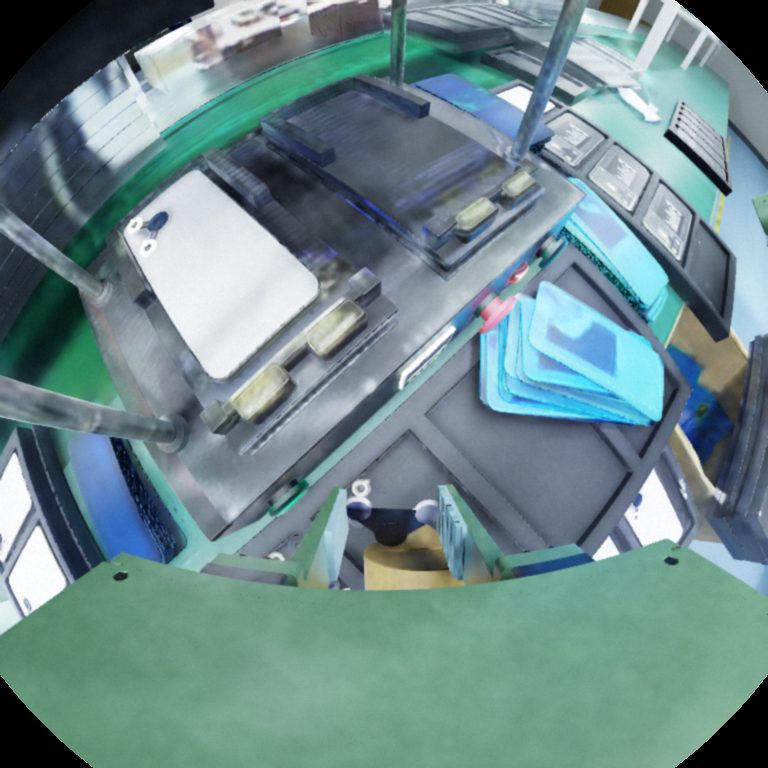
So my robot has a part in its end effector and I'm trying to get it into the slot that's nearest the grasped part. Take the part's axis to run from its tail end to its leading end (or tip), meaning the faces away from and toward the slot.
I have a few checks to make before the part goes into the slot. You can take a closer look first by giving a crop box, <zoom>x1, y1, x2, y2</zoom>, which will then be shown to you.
<zoom>270, 380, 530, 640</zoom>
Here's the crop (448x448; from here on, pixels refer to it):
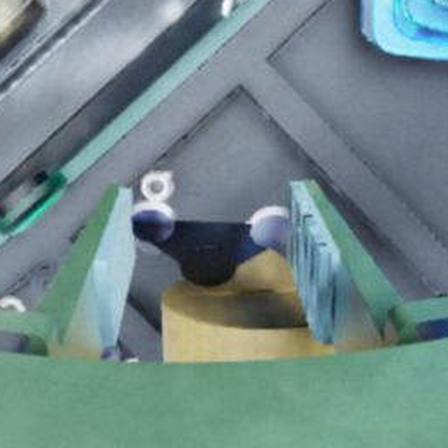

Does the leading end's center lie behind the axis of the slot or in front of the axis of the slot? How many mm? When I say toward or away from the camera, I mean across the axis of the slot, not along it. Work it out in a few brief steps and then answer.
Leading end at [206, 285], slot at [275, 290]
Gap along the axis ≈ 3.2 mm
Pushed straight in, it lands at [206, 295]
Its miss has a component of 3.2 px toward the viewer
Scale that way ≈ 0.88 px/mm
Offset = 3.2 / 0.88 = 3.6 mm
=> In front, 3.6 mm

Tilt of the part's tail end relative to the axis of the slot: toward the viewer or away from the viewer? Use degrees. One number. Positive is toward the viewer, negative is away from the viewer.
29

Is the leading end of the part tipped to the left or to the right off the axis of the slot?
Left
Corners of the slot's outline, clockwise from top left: [203, 292], [342, 282], [346, 286], [203, 296]
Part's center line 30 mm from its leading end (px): [214, 209]
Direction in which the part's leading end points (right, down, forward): [-0.07, 0.96, 0.29]
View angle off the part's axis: 46 degrees
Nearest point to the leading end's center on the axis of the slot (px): [275, 280]
